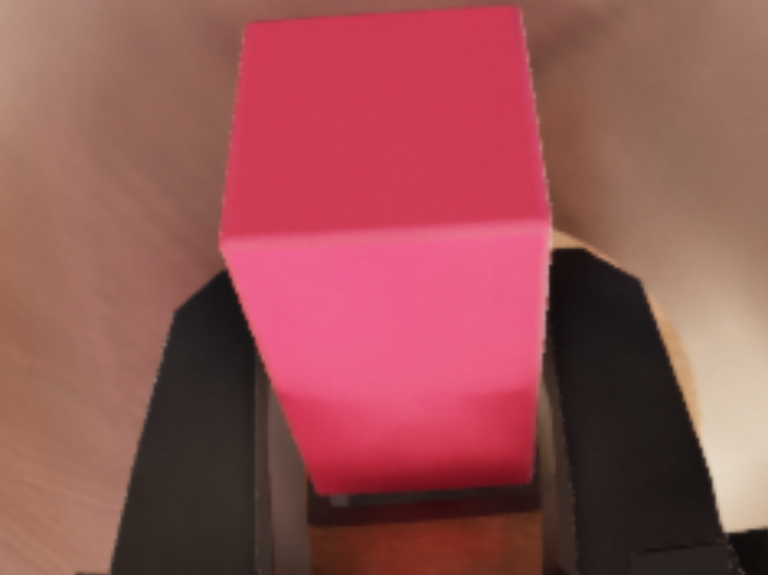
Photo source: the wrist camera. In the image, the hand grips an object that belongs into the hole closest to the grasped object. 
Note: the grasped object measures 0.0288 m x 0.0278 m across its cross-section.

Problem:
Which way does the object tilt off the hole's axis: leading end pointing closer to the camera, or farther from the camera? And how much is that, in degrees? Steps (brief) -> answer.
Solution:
If it were straight, the object would be seen about 31° from end-on
It's seen about 26° from end-on
Its rear end leans 31 - 26 = 5° closer to the camera, so its leading end points farther from the camera
So: Farther, 5 degrees

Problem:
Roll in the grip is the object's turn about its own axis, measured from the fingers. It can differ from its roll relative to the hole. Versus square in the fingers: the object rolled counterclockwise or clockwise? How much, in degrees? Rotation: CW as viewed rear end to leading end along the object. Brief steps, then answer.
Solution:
Across its leading end, its midline runs from (317, 407) to (522, 394)
Square in the fingers, that would run from (317, 407) to (522, 393)
So it's rolled about 0°
So: 0 degrees
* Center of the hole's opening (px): (435, 407)
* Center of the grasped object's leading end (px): (419, 401)
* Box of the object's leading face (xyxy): [317, 309, 533, 499]
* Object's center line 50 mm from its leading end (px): (389, 180)
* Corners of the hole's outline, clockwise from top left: (329, 331), (529, 314), (554, 488), (330, 508)
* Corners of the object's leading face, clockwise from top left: (318, 322), (513, 309), (533, 486), (317, 499)
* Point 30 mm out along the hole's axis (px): (416, 279)
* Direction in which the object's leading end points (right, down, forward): [0.00, 0.67, 0.75]
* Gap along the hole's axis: 2.9 mm
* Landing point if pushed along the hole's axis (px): (421, 412)
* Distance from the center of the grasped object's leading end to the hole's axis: 2.0 mm
